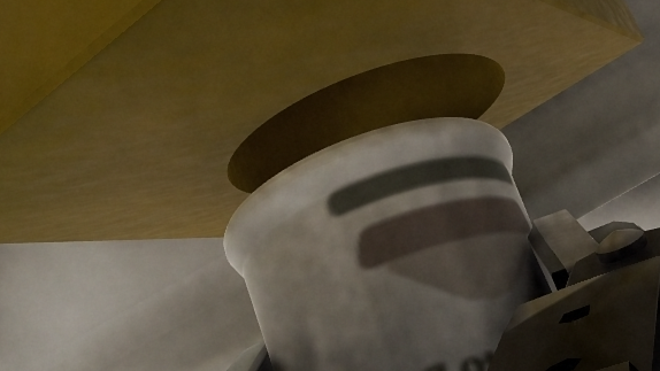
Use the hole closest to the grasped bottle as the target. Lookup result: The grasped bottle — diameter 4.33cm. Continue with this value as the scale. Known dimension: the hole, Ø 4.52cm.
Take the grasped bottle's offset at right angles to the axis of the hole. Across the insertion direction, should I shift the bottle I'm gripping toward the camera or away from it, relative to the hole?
I should shift it away from the camera.
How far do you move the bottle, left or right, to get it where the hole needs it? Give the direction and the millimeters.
3.6 mm right
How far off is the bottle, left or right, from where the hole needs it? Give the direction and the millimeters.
3.6 mm left
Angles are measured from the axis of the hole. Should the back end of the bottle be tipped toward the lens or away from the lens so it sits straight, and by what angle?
Away from the lens, 5°
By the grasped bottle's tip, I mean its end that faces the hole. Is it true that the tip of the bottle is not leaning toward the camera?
Yes
